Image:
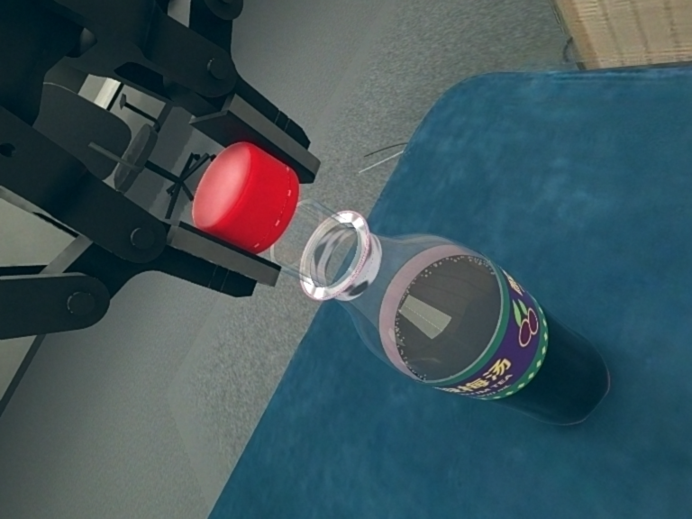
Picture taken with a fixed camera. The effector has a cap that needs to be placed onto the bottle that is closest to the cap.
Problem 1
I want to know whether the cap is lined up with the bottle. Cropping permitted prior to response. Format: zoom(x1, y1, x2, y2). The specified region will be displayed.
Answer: zoom(170, 140, 360, 330)
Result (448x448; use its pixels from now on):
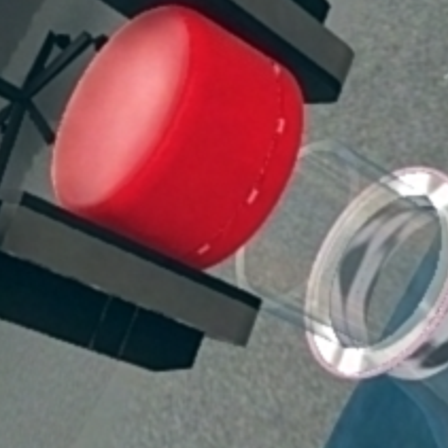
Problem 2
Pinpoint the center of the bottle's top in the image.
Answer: [294, 222]
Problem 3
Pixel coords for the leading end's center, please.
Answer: [223, 165]
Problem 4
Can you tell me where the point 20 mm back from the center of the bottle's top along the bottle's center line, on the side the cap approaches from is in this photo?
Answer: [170, 154]
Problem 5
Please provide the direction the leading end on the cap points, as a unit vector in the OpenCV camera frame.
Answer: [0.63, 0.34, 0.69]
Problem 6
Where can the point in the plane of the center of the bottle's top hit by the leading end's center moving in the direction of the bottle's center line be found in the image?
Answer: [279, 196]
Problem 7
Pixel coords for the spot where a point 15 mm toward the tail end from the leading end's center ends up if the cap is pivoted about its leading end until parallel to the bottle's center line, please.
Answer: [126, 111]
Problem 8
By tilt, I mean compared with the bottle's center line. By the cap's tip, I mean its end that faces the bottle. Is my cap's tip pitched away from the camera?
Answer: Yes.
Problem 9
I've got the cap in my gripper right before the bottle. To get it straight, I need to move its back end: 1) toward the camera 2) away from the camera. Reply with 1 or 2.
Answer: 2
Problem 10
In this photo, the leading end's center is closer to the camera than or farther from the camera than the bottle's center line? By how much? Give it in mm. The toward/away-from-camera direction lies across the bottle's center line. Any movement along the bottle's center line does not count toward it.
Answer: farther, 6.8 mm
